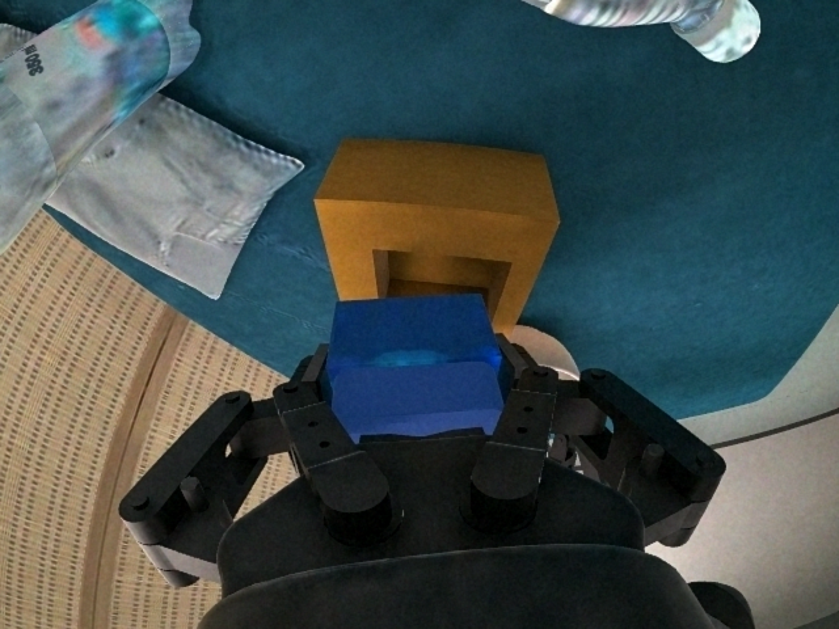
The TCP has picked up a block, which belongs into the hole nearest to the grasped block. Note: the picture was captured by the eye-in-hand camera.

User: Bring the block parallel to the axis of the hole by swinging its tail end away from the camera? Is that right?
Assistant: Yes
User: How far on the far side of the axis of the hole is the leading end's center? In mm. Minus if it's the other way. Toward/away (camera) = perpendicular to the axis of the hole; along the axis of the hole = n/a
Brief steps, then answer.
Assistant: Leading end at [411, 350], hole at [438, 296]
Gap along the axis ≈ 36.4 mm
Pushed straight in, it lands at [418, 288]
Its miss has a component of 5.4 px towards the camera
Scale that way ≈ 1.1 px/mm
Offset = 5.4 / 1.1 = 4.9 mm
Answer: -4.9
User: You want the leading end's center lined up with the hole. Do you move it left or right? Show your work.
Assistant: Leading end at [411, 350], hole at [438, 296]
Gap along the axis ≈ 36.4 mm
Pushed straight in, it lands at [418, 288]
Its miss has a component of 20.1 px left
Scale that way ≈ 1.88 px/mm
Offset = 20.1 / 1.88 = 10.7 mm
Answer: Right
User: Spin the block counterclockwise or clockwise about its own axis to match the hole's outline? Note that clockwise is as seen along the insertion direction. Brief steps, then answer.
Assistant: Across its leading end, its midline runs from [345, 353] to [475, 346]
Matched to the hole, that would run from [345, 351] to [475, 347]
So it's rolled about 2° counterclockwise
Answer: Clockwise
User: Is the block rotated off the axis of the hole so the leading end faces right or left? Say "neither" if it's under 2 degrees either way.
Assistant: Left
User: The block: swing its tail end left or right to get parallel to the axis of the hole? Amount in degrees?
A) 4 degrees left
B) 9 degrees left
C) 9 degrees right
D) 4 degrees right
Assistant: B
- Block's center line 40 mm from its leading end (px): [416, 420]
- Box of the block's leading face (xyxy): [335, 293, 482, 394]
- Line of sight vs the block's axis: 45 degrees
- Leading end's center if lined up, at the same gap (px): [432, 357]
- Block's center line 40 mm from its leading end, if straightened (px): [400, 431]
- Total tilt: 21 degrees
